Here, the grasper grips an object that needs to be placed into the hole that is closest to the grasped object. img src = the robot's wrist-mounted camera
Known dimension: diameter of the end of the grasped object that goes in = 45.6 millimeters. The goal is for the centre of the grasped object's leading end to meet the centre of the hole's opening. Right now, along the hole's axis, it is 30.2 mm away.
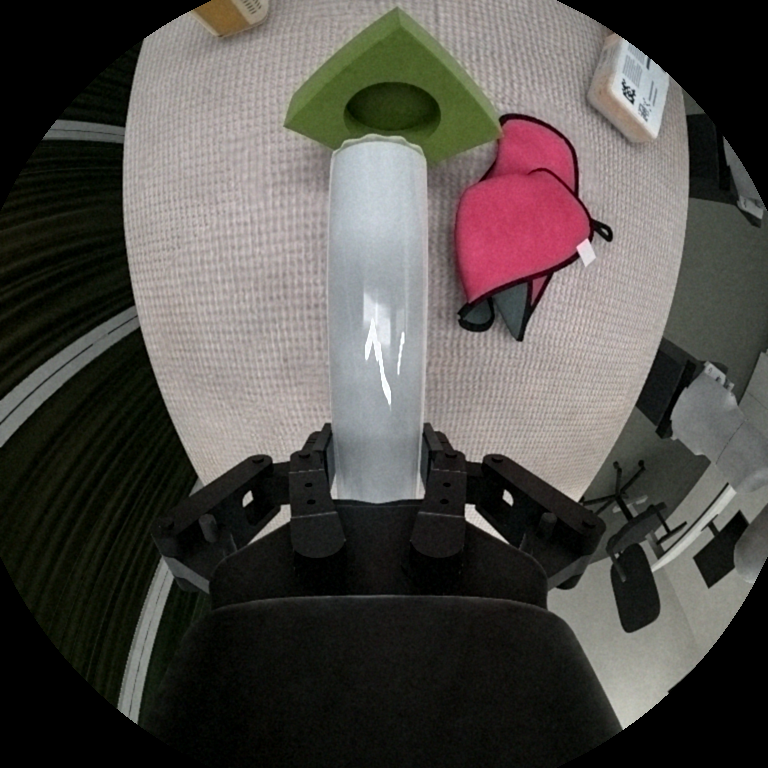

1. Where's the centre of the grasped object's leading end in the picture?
[378, 157]
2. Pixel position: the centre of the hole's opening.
[392, 117]
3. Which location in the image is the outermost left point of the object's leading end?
[332, 159]
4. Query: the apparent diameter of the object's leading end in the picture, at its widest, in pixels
91 px
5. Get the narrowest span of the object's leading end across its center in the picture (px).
42 px
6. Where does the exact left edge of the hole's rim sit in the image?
[343, 120]
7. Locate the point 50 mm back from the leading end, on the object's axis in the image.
[377, 250]
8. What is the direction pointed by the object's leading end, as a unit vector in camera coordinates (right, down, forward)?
[0.00, -0.97, -0.26]
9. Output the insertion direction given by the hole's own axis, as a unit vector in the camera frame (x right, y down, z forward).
[-0.01, -1.00, -0.02]
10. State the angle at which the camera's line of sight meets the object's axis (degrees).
60°
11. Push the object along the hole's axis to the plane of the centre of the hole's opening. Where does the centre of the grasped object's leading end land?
[378, 121]
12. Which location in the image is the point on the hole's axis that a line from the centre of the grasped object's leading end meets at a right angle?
[393, 153]
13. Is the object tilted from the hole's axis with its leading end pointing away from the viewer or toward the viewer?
Toward
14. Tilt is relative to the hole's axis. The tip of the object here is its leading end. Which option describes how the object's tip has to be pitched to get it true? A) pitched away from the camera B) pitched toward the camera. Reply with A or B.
A
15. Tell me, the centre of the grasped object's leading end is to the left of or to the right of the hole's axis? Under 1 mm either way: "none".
Left
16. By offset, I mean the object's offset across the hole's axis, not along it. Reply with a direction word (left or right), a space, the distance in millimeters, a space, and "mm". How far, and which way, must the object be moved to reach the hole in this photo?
right 7.3 mm
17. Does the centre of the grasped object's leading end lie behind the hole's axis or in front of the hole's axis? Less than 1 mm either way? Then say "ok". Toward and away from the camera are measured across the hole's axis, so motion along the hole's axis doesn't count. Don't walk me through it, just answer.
Behind
